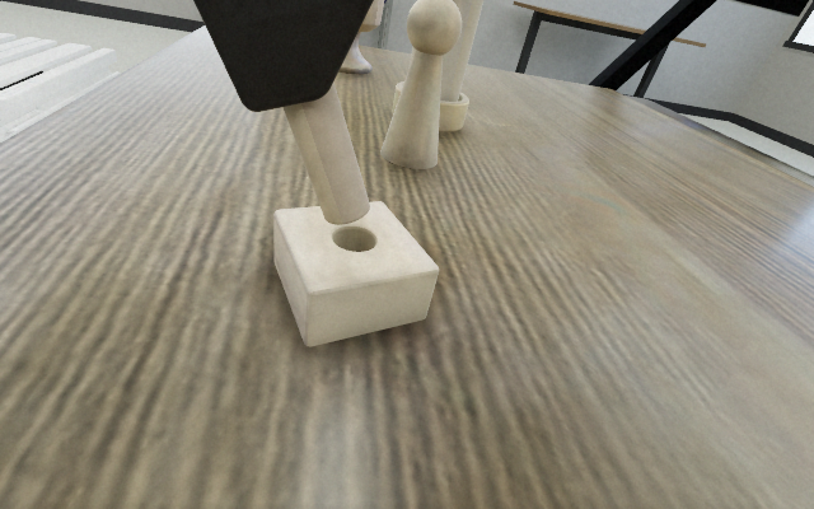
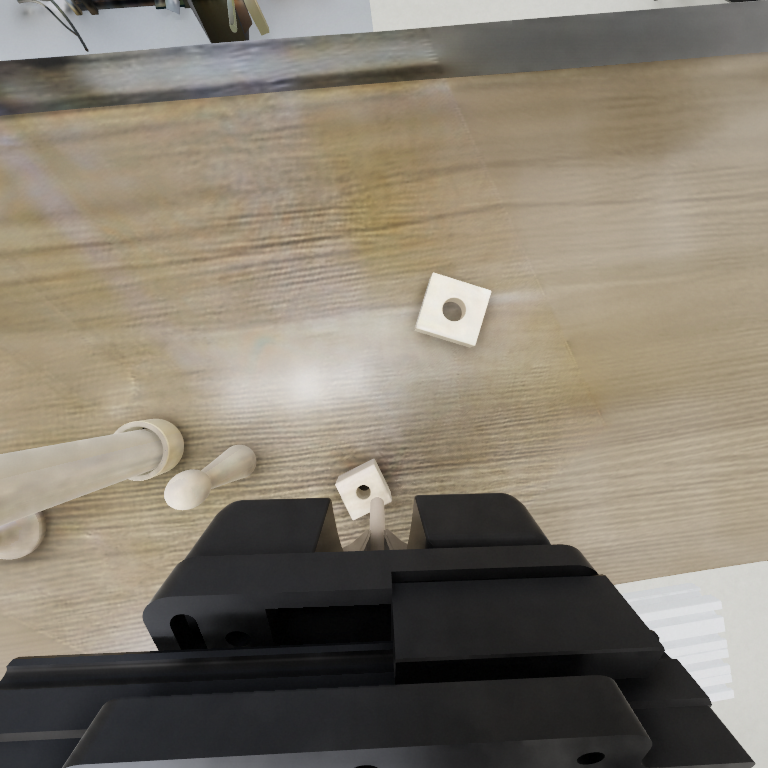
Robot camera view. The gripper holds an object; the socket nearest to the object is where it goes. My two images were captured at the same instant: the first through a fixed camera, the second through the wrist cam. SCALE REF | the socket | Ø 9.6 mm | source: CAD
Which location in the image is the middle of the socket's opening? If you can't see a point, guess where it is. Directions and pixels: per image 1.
(354, 237)
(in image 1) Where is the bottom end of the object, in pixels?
(348, 213)
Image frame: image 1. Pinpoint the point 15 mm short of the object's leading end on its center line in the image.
(323, 136)
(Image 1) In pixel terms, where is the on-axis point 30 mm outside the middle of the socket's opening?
(372, 99)
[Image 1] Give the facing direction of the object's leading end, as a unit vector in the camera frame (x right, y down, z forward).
[0.20, 0.80, 0.56]
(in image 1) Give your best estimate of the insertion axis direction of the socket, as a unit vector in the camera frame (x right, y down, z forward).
[-0.18, 0.81, 0.56]
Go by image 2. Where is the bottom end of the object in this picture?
(377, 502)
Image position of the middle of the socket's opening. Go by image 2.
(363, 492)
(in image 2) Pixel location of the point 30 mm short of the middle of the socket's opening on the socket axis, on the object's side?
(361, 514)
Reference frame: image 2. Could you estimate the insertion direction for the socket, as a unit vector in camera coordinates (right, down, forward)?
[-0.03, 0.01, 1.00]
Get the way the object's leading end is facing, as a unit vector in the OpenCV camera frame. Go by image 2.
[-0.02, -0.36, 0.93]
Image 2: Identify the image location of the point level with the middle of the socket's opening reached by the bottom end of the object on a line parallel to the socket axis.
(377, 494)
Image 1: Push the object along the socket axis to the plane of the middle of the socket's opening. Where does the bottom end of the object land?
(342, 260)
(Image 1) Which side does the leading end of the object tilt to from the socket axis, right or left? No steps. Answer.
Right
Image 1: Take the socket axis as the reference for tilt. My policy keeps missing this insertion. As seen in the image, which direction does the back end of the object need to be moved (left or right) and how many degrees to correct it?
Right, 22 degrees
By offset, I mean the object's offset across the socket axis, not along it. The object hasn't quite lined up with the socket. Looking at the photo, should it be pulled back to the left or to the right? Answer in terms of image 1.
It should be pulled back to the right.
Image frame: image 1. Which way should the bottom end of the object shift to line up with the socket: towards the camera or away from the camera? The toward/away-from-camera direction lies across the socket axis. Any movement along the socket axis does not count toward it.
Away
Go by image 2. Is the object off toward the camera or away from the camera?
away from the camera
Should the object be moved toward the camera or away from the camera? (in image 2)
toward the camera
